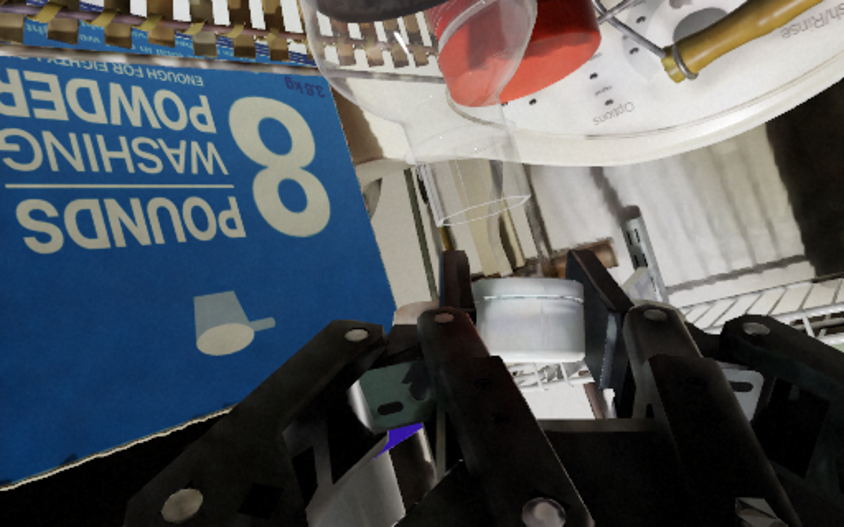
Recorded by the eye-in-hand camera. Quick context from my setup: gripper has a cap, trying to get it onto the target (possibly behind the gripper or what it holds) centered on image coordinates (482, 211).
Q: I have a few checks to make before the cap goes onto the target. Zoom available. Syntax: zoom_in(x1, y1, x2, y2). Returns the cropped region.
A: zoom_in(350, 120, 620, 390)
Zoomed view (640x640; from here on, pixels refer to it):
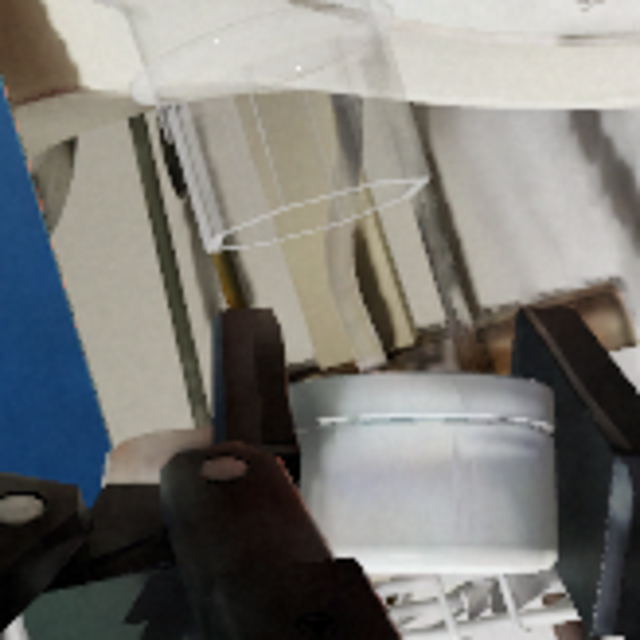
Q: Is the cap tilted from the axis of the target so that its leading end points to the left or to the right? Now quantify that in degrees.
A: 14 degrees right
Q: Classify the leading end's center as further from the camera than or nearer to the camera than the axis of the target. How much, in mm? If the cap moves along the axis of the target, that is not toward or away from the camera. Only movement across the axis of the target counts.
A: Can't tell exactly from this view: somewhere between 1.0 mm further and 15.0 mm further. A closer look or another angle would help.
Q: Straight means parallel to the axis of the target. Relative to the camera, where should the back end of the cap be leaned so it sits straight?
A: Away from the camera
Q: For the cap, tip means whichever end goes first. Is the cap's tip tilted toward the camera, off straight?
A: No.
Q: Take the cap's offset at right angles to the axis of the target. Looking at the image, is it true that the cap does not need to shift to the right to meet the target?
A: Yes
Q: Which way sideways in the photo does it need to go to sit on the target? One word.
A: left
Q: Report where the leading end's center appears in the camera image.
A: (409, 394)
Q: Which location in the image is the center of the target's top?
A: (314, 216)
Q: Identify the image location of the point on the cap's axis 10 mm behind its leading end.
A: (412, 484)
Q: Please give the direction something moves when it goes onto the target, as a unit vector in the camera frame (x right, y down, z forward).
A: [-0.27, -0.96, 0.08]
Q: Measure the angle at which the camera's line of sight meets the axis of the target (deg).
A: 82
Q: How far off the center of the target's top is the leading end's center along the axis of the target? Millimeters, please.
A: 22.0 mm
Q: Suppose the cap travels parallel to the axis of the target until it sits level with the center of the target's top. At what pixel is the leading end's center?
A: (354, 208)
